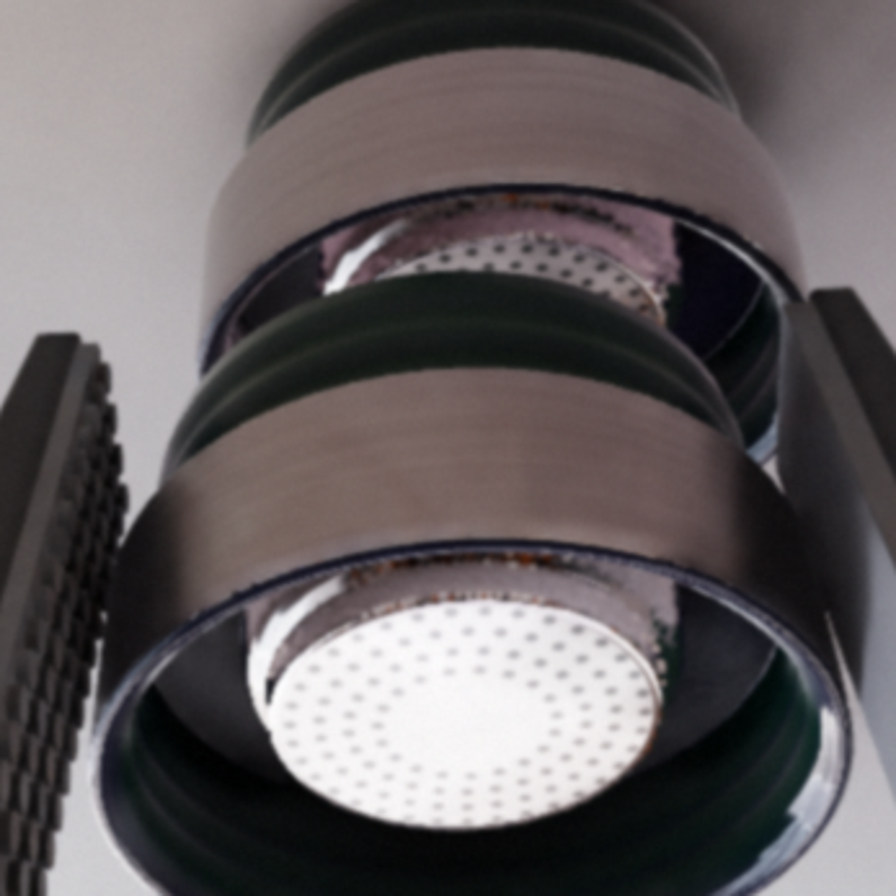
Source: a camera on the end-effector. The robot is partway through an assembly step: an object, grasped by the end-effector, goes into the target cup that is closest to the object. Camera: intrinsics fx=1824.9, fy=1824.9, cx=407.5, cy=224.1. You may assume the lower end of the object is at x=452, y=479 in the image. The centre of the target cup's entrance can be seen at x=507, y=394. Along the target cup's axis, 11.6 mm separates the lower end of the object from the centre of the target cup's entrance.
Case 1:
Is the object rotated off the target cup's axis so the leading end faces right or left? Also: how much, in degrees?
Left, 1°
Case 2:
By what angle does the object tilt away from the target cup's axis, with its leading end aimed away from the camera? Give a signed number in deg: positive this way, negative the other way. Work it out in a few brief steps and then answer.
If it were straight, the object would be seen about 57° from end-on
It's seen about 48° from end-on
Its rear end leans 57 - 48 = 9° closer to the camera, so its leading end points farther from the camera
So: 9
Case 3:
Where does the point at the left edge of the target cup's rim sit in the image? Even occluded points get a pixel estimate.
x=212, y=409
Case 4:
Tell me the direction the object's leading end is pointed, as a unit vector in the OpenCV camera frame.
[-0.03, -0.64, 0.77]
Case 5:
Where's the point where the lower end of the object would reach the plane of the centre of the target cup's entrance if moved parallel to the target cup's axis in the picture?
x=448, y=389
